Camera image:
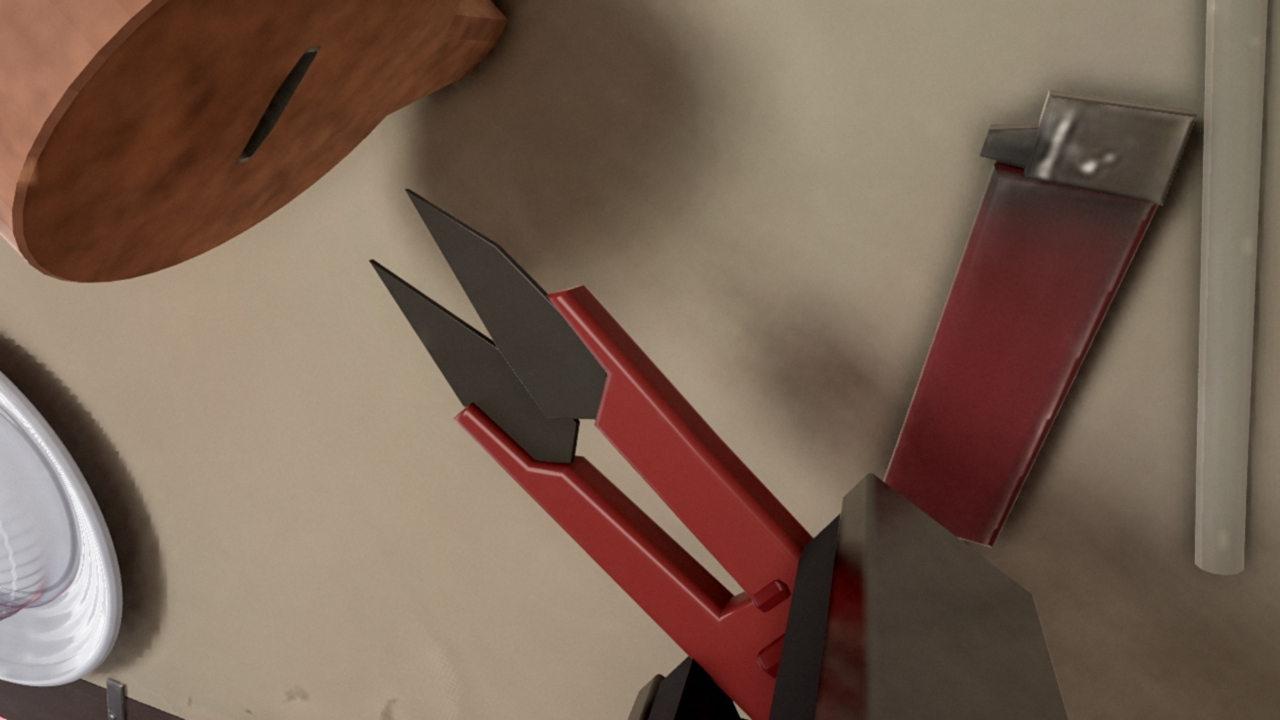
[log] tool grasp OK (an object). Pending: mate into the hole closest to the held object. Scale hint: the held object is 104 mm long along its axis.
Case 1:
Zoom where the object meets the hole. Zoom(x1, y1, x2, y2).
zoom(130, 10, 830, 710)
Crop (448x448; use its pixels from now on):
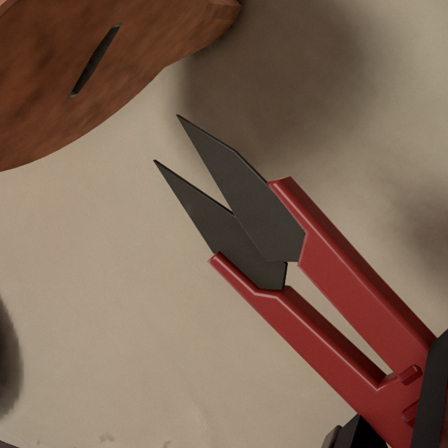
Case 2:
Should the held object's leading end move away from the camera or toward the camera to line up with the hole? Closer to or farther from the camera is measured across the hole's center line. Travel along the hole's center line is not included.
Away
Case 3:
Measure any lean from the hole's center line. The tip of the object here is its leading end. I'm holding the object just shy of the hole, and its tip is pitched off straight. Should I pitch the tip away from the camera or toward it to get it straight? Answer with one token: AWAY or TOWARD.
TOWARD
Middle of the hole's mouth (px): (93, 62)
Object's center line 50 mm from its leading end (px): (343, 327)
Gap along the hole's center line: 22.1 mm
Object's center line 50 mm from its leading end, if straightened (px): (338, 322)
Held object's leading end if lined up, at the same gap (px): (169, 143)
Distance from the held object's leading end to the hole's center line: 6.3 mm
